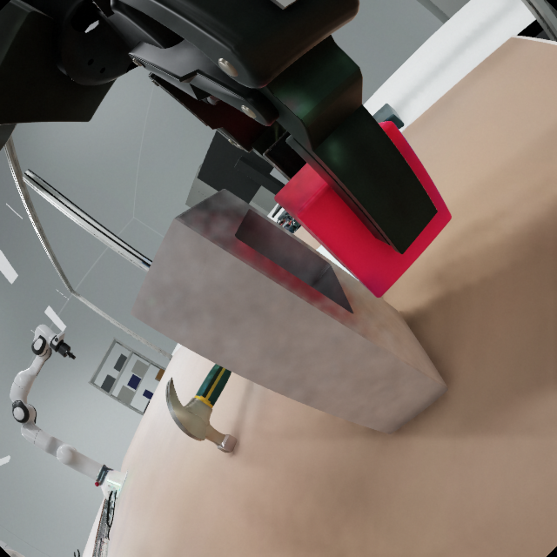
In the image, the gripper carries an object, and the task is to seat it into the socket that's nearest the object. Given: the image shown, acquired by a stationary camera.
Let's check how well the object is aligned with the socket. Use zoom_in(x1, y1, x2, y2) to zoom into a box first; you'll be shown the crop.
zoom_in(180, 90, 450, 360)
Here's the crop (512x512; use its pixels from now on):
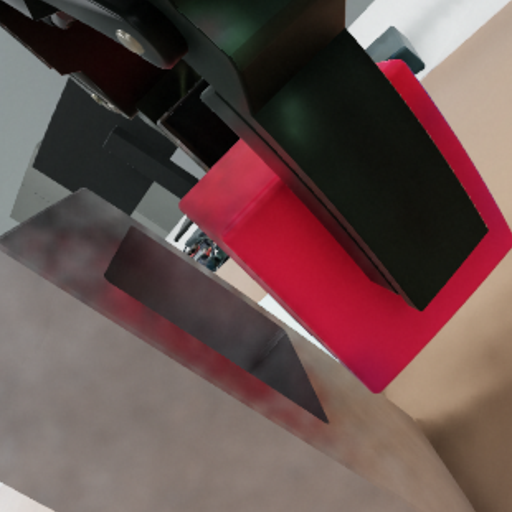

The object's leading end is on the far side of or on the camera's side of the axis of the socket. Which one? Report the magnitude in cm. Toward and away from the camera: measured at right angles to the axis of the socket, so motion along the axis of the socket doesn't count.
Far side, 0.25 cm

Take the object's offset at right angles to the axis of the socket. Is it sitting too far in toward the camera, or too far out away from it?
Too far out away from it

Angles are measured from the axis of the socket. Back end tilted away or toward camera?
away

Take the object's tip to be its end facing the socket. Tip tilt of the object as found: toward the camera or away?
As found, the tip is tilted 10° toward the camera.

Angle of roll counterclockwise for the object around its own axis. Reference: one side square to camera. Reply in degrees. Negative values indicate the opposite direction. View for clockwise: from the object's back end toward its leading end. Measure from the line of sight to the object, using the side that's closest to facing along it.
26

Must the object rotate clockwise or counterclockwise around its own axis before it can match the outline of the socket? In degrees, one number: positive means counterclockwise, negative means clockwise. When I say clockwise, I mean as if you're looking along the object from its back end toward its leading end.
-7

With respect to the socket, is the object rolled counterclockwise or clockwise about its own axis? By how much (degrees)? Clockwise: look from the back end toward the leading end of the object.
Counterclockwise, 7°

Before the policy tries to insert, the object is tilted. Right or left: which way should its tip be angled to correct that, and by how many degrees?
Right, 6 degrees

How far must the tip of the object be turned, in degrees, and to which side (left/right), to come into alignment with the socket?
6 degrees, right
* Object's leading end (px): (269, 291)
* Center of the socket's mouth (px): (217, 310)
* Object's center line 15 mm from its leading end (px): (313, 246)
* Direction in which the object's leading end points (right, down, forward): [-0.68, 0.71, 0.18]
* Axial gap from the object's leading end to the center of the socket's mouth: 1.05 cm
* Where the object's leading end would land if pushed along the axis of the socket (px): (242, 325)
